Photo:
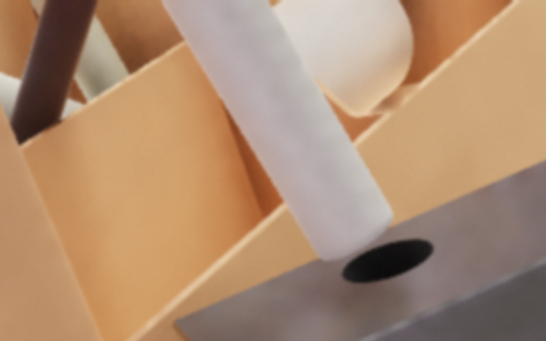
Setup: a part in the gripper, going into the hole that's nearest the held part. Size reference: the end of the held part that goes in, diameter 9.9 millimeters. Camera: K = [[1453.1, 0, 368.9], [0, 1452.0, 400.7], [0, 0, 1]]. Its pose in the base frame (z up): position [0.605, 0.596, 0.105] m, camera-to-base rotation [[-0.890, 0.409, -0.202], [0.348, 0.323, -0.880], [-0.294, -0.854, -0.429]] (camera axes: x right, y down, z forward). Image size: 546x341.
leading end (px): (360,241)
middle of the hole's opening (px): (387,260)
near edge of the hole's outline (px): (393,277)
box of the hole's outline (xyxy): [341, 239, 433, 283]
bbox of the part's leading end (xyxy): [323, 218, 397, 265]
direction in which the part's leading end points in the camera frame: [0.51, 0.82, 0.27]
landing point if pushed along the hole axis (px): (370,274)
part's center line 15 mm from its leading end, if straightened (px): (319,119)
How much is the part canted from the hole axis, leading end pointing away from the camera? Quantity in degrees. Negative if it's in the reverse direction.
-9
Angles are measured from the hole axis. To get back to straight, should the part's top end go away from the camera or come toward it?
Toward
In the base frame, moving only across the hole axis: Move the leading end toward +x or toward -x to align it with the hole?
-x
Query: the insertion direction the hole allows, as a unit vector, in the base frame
[0.00, 0.00, -1.00]
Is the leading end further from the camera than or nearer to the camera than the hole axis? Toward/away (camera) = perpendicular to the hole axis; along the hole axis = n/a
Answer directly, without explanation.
nearer
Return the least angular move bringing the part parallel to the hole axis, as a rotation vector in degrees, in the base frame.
[-12, -10, 0]
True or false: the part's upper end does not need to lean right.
false
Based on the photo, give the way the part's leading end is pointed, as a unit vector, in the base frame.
[-0.17, 0.21, -0.96]
